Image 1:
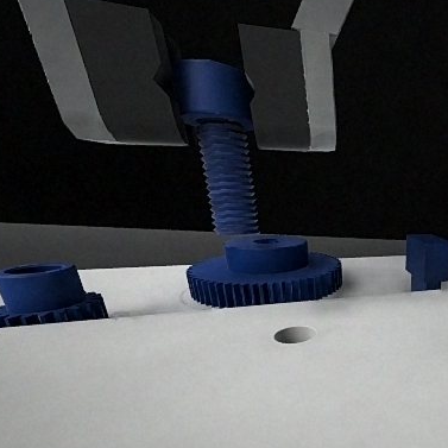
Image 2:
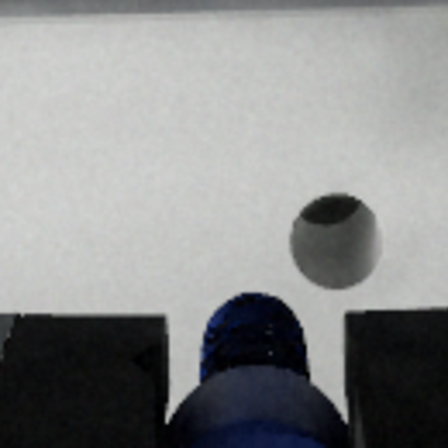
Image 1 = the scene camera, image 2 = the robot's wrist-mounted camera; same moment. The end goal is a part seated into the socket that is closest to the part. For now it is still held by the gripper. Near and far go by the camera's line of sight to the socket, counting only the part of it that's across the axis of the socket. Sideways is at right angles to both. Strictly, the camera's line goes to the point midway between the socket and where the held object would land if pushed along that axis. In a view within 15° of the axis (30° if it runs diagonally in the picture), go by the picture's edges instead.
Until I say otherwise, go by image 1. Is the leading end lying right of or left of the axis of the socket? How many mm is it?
Left, 8.7 mm
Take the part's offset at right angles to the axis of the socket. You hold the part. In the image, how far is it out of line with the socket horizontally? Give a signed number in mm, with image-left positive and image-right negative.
+8.7 mm
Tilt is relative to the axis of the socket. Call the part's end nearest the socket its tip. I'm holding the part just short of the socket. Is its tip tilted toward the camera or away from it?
Toward the camera.
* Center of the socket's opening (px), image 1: (295,333)
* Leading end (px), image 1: (238,234)
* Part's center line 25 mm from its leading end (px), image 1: (216,95)
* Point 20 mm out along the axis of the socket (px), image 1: (286,248)
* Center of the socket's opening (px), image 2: (337,241)
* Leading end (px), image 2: (253,345)
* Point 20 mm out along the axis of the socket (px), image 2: (361,351)
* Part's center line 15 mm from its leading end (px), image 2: (255,433)
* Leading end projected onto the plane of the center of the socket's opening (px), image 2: (247,221)
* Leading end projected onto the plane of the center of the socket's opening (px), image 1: (253,334)
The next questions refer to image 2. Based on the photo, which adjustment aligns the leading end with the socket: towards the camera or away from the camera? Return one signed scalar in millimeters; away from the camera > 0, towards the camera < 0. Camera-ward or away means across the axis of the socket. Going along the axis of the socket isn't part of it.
+3.2
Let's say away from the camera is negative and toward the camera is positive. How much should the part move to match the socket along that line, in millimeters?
-3.2 mm
